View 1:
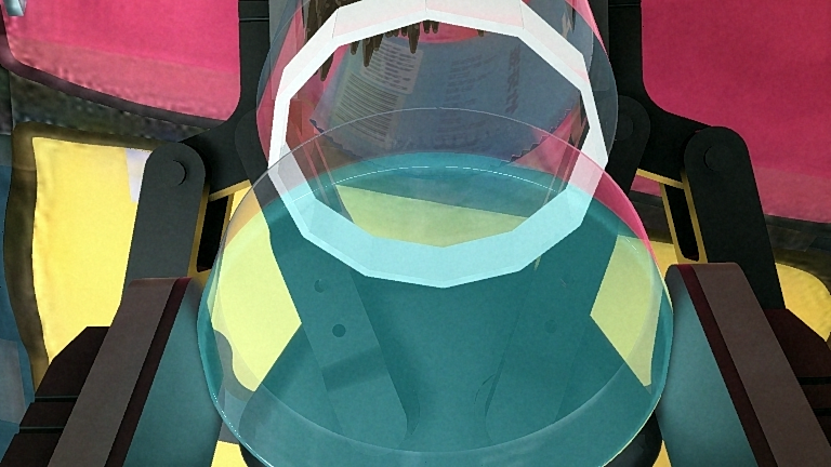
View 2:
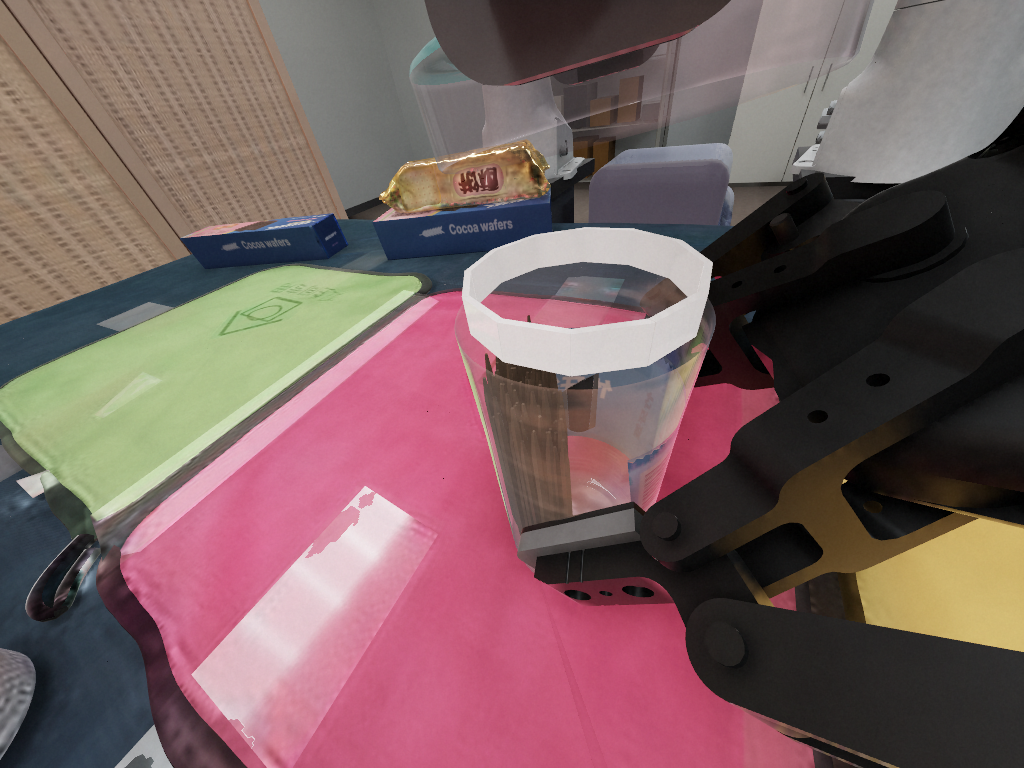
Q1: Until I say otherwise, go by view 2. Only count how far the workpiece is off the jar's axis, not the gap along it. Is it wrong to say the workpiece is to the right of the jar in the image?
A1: No
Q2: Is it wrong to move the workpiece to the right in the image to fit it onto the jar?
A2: Yes
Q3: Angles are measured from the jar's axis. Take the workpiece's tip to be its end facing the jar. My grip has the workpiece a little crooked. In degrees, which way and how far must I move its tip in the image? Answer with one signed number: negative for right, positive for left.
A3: 7°
